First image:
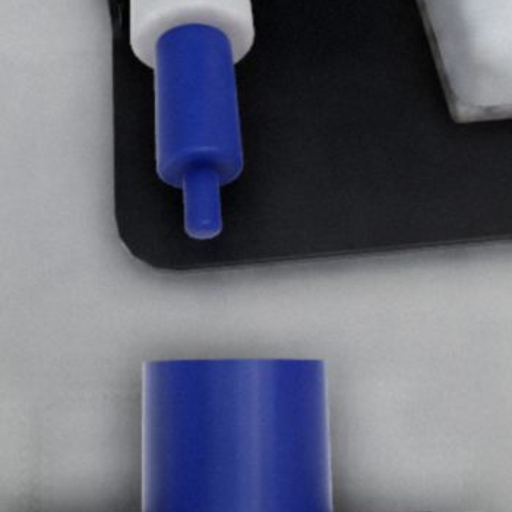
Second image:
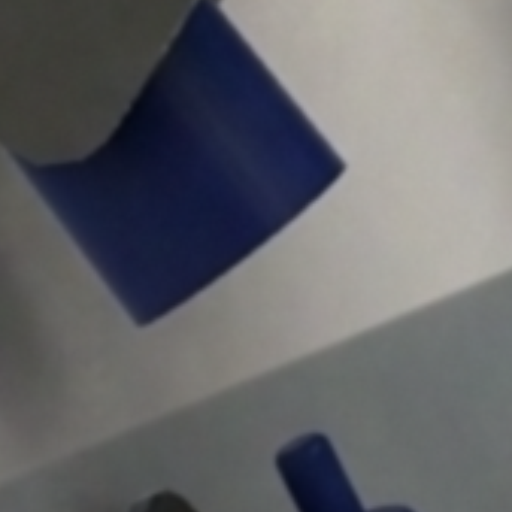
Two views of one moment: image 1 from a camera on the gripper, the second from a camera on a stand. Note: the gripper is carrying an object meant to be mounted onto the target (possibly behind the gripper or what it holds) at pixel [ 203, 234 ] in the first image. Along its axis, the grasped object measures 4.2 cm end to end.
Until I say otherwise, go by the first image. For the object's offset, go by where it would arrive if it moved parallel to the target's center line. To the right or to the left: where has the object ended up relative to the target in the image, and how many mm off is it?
To the right, 2.2 mm

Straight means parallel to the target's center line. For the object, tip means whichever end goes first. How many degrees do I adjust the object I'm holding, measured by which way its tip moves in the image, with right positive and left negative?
-4°

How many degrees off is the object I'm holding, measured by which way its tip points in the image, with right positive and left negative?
4°

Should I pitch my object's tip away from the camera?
Yes.

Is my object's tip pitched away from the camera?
No.

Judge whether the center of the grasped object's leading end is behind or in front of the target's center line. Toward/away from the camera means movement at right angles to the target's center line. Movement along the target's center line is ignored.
in front

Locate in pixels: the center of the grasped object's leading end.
[234, 362]

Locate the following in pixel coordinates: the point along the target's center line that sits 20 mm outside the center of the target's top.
[218, 419]

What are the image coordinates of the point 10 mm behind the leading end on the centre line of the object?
[236, 473]

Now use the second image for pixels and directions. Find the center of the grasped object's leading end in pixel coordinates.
[241, 245]

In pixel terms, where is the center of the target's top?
[296, 441]

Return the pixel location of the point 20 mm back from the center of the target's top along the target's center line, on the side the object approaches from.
[169, 201]

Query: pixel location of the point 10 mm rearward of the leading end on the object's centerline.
[154, 134]

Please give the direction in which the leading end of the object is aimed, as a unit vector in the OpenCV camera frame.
[0.59, 0.77, 0.21]

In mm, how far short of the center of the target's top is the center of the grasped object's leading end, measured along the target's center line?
15.4 mm

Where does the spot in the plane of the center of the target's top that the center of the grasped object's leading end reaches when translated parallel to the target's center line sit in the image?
[339, 431]

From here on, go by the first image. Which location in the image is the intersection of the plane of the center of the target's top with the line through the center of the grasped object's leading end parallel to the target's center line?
[221, 220]

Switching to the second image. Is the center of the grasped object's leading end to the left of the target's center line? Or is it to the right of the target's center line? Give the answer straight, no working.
right

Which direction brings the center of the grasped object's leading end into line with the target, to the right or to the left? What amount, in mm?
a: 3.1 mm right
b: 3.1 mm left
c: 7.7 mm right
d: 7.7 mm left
b
